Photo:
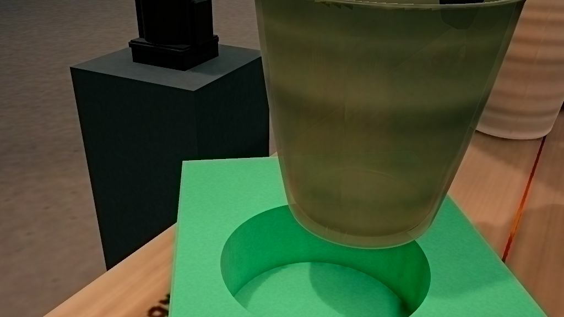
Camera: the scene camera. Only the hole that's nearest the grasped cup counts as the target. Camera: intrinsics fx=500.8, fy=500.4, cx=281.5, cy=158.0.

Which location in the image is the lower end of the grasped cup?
(359, 207)
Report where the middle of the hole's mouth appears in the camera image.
(324, 257)
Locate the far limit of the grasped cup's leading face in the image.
(360, 173)
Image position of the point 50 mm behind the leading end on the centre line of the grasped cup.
(373, 81)
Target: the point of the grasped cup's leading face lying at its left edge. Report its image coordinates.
(289, 200)
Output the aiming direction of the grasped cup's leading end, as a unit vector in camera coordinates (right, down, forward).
[-0.02, 0.89, 0.46]
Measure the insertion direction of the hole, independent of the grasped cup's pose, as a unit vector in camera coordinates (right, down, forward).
[-0.02, 0.89, 0.46]
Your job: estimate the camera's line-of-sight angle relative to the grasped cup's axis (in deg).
57 degrees
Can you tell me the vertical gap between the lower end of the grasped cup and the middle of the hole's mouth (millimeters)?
4.7 mm
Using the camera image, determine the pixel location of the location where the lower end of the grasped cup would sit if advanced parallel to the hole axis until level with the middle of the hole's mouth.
(358, 217)
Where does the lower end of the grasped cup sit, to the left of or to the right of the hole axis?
Right
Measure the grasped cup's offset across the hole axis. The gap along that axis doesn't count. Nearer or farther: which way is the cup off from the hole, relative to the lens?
Farther
